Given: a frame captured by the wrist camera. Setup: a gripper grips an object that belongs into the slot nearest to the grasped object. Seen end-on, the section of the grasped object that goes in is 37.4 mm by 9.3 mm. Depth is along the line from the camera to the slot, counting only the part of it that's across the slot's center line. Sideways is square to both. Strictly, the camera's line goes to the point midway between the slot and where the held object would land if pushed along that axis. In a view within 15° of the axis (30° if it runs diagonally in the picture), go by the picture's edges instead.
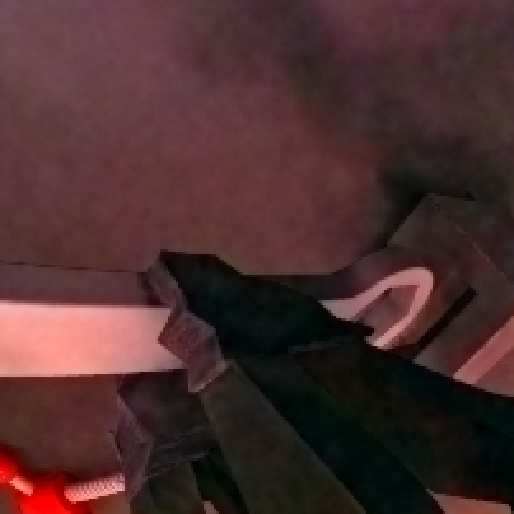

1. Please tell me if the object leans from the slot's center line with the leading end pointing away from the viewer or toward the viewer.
toward
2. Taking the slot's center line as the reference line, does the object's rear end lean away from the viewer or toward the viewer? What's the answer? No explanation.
away
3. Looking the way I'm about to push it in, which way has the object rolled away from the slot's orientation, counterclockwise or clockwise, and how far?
Counterclockwise, 4.0°.
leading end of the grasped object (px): (408, 302)
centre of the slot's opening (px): (425, 324)
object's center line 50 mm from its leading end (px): (284, 315)
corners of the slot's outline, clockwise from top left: (454, 268), (478, 293), (397, 376), (377, 351)
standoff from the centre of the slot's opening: 7.3 mm
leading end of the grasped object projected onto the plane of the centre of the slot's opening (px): (421, 300)
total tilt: 2.7 degrees
